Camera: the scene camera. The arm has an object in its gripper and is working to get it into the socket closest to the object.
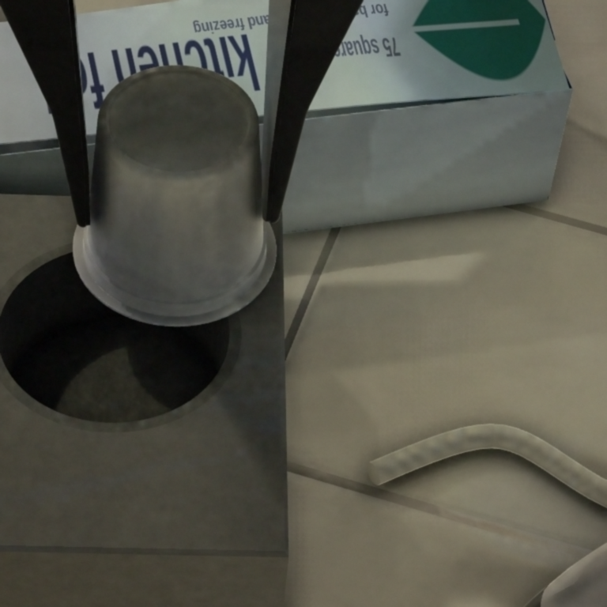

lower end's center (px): (174,248)
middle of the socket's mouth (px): (114,331)
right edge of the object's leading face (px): (276,250)
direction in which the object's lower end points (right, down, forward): [-0.07, 0.64, 0.76]
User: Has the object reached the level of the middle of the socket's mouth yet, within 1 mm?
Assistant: yes
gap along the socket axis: 0.6 mm
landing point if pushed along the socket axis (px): (174,250)
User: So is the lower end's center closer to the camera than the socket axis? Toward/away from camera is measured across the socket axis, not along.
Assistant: no
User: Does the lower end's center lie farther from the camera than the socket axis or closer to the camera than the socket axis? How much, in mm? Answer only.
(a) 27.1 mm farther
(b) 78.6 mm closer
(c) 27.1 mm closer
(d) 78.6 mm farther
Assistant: a
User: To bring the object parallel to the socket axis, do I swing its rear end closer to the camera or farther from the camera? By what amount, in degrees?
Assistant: 1° farther
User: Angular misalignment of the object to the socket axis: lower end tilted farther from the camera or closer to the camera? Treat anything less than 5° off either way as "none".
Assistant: none
